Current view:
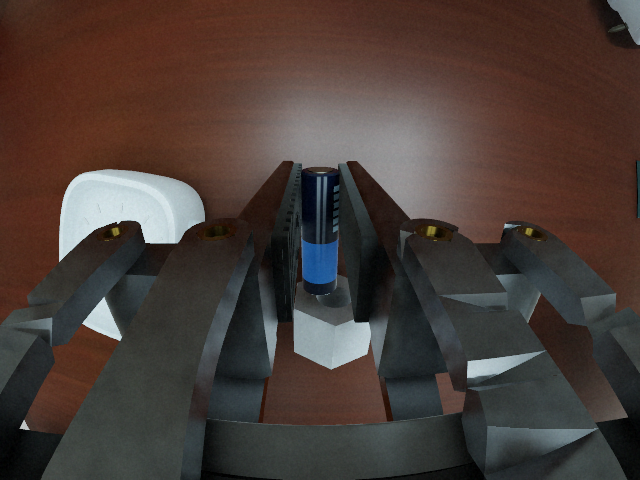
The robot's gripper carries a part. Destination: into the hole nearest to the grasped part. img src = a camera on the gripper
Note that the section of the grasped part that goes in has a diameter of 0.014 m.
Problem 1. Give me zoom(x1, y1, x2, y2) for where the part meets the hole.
zoom(230, 170, 400, 340)
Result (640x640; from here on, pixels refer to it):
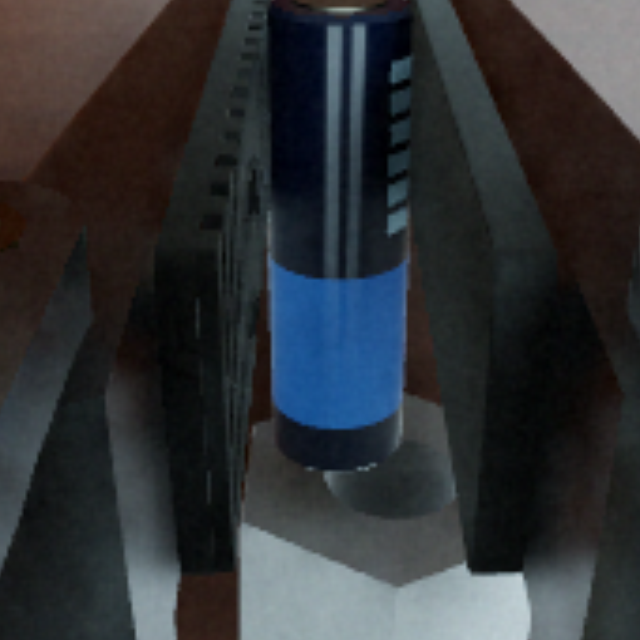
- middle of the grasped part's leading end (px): (337, 449)
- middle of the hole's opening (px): (392, 476)
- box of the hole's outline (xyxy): [325, 437, 460, 518]
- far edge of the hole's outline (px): (394, 437)
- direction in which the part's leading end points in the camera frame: [-0.01, 0.90, 0.43]
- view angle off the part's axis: 55 degrees
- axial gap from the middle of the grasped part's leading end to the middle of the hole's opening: 3.4 mm
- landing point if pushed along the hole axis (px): (335, 473)
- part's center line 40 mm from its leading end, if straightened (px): (355, 103)
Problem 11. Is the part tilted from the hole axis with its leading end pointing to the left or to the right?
right
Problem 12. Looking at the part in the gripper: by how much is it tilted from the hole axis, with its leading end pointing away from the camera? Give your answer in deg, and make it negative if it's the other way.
-1
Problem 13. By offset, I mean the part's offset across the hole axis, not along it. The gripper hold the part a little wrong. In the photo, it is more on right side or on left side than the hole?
Left side
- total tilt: 2 degrees
